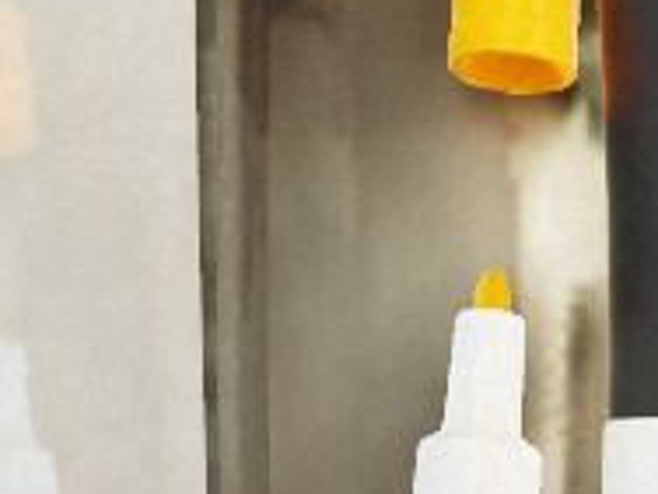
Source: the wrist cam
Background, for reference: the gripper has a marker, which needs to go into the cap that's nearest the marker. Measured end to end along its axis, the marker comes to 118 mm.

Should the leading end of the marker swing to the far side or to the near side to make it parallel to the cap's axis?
Near side

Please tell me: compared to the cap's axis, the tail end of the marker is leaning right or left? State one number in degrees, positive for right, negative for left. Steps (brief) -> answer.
Leading end at (494, 273)
20 mm back along its center line: (483, 412)
If it were straight, that would be at (482, 414)
The difference has a component of 0.7 px right
At about 7.36 px/mm, that's 0.7 / 7.36 = 0.1 mm
Its tail end leans asin(0.1 / 20) = 0° that way
Final answer: 0

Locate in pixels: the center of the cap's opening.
(511, 71)

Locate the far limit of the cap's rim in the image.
(510, 88)

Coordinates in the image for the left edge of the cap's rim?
(461, 67)

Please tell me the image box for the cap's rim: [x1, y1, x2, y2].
[462, 53, 561, 89]

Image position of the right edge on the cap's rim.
(562, 77)

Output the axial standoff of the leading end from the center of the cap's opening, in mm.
30.7

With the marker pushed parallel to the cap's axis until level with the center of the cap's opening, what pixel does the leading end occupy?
(506, 71)

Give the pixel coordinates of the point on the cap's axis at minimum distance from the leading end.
(499, 273)
